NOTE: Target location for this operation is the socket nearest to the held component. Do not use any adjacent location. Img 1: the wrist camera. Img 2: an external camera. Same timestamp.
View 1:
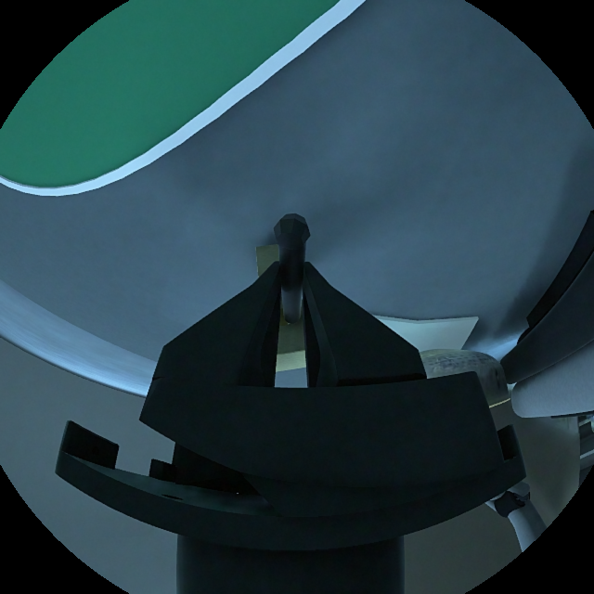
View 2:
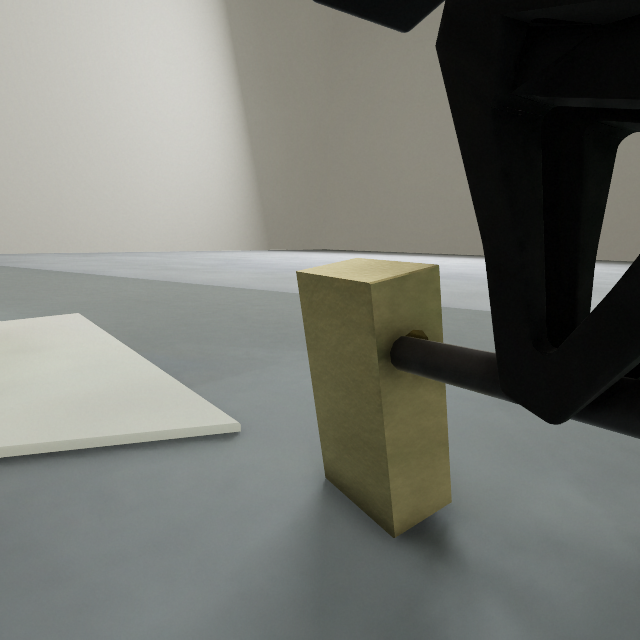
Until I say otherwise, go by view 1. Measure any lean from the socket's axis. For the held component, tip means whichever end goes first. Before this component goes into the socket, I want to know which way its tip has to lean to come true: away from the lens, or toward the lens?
Toward the lens

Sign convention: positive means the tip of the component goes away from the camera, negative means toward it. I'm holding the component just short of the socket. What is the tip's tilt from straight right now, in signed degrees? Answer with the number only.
4

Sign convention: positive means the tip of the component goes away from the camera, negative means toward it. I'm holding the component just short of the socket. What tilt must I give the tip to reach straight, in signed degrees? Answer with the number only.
-4

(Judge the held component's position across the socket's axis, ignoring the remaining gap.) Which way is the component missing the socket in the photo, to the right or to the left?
It's missing it to the right.

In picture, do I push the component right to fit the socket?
No

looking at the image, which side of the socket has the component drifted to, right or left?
right
